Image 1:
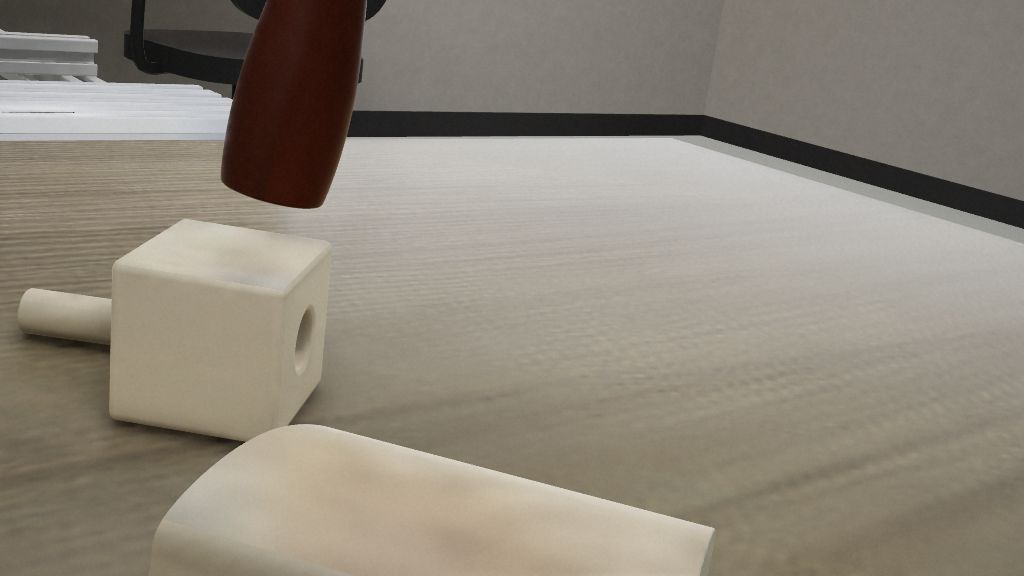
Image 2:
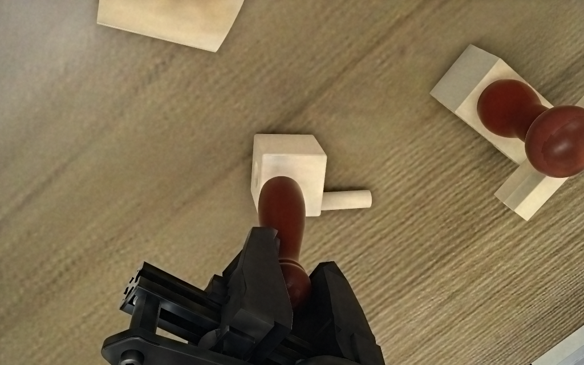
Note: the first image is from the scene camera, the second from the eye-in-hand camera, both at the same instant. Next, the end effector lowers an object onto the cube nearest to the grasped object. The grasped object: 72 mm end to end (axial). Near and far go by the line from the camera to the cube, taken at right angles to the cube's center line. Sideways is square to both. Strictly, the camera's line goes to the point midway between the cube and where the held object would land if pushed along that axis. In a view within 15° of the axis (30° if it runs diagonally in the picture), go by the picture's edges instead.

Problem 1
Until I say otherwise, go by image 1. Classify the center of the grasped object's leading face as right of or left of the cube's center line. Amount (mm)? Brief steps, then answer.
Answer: Leading end at (271, 193), cube at (229, 248)
Gap along the axis ≈ 11.4 mm
Pushed straight on, it lands at (267, 259)
Its miss has a component of 37.7 px right
Scale that way ≈ 6.03 px/mm
Offset = 37.7 / 6.03 = 6.3 mm
Answer: Right, 6.3 mm
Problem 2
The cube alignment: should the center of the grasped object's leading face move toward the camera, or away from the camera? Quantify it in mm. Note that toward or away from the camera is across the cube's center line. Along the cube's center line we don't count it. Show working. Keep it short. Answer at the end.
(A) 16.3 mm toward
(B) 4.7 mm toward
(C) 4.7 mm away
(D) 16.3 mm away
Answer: Image 1: leading end at (271, 193), cube at (229, 248)
Image 2: leading end at (281, 193), cube at (292, 187)
Let g be the gap along the axis, d the offset away from image 1's camera, and s the offset to the right in image 1
s ≈ 6.3 mm
In image 1 it looks 9.5 mm out along the axis: 0.96 g + 0.28 d = 9.5
In image 2 it looks 0.2 mm out along the axis: 0.46 g + 0.87 d - 0.14 s = 0.2
Solving: g = 11.3 mm, d = -4.7 mm
Answer: C
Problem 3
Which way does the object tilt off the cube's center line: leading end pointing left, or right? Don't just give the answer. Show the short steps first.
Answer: Leading end at (271, 193)
20 mm back along its center line: (300, 76)
If it were straight, that would be at (279, 73)
The difference has a component of 21.0 px right
At about 6.32 px/mm, that's 21.0 / 6.32 = 3.3 mm
Its tail end leans asin(3.3 / 20) = 9° that way, so its leading end points left
Answer: Left
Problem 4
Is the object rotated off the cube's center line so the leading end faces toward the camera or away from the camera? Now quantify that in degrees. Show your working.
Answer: If it were straight, the object would be seen about 76° from end-on
It's seen about 78° from end-on
Its tail end leans 78 - 76 = 2° away from the camera, so its leading end points toward the camera
Answer: Toward, 2°
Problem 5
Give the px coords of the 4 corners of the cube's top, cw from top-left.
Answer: (110, 258), (182, 216), (334, 240), (285, 285)
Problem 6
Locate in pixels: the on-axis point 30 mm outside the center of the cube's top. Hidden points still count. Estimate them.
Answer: (240, 73)
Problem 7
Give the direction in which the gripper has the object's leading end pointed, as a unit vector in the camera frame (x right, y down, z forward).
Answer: [-0.28, 0.93, 0.22]
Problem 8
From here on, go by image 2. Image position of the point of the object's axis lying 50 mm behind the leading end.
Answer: (283, 265)
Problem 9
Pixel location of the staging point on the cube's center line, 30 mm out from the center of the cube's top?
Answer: (307, 219)
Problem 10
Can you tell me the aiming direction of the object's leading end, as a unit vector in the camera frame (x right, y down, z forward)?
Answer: [-0.03, -0.48, 0.87]
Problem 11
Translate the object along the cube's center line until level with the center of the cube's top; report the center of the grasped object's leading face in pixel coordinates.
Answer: (276, 181)
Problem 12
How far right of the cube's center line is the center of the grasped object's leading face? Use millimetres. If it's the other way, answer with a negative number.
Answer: -5.6
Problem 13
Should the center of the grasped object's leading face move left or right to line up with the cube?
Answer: Right
